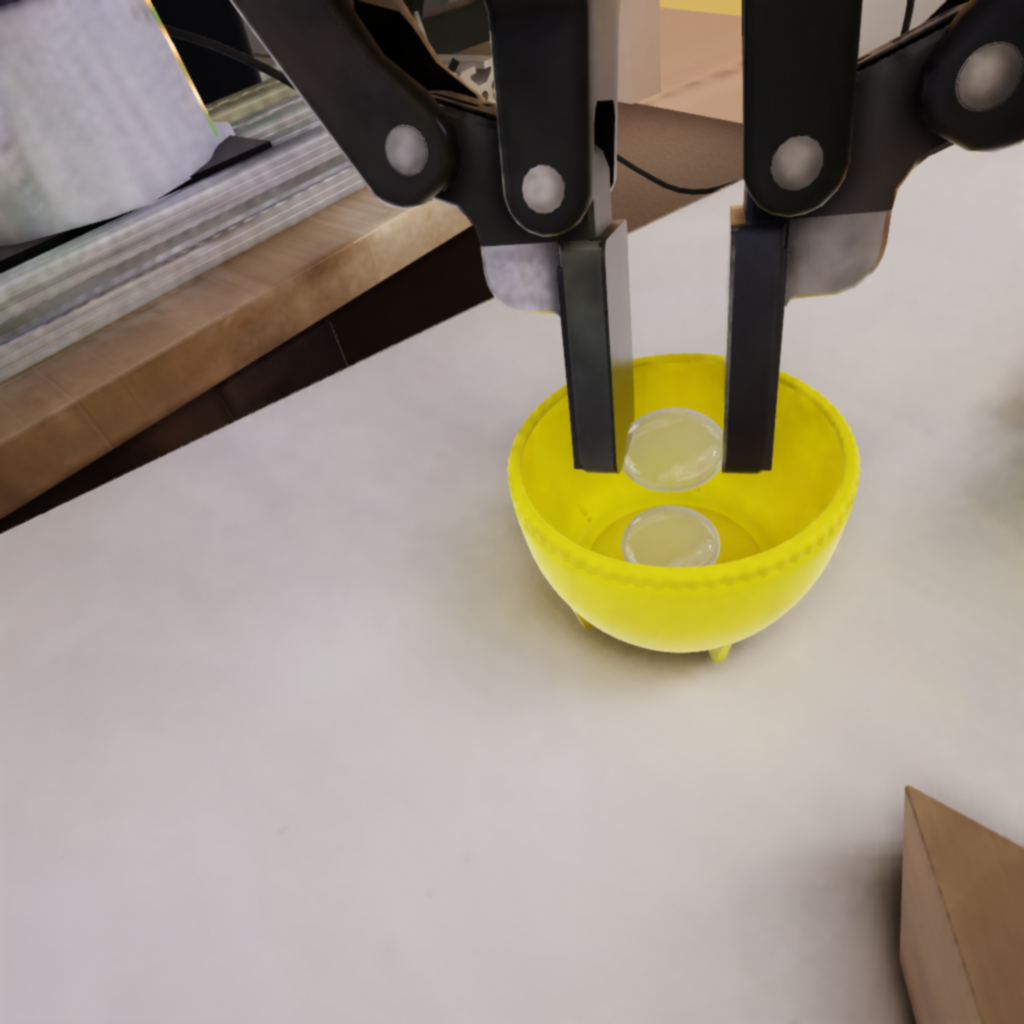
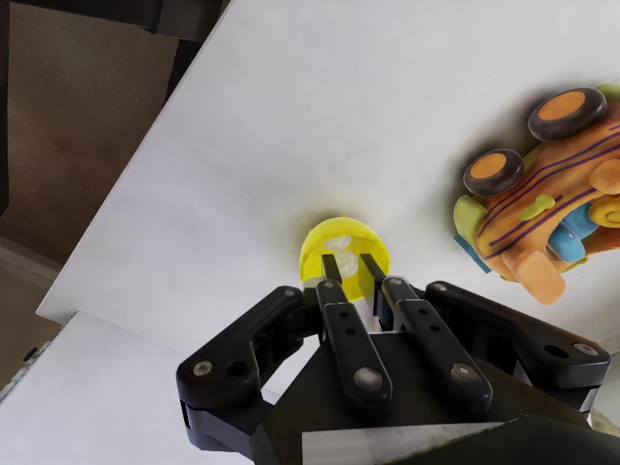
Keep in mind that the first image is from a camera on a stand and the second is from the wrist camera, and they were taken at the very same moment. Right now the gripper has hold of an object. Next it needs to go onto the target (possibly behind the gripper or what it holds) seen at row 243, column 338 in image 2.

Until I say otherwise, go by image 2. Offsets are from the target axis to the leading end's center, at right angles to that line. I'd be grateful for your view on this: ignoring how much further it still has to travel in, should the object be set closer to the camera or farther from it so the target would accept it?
closer
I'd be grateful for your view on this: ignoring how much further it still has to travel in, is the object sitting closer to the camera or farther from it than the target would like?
farther
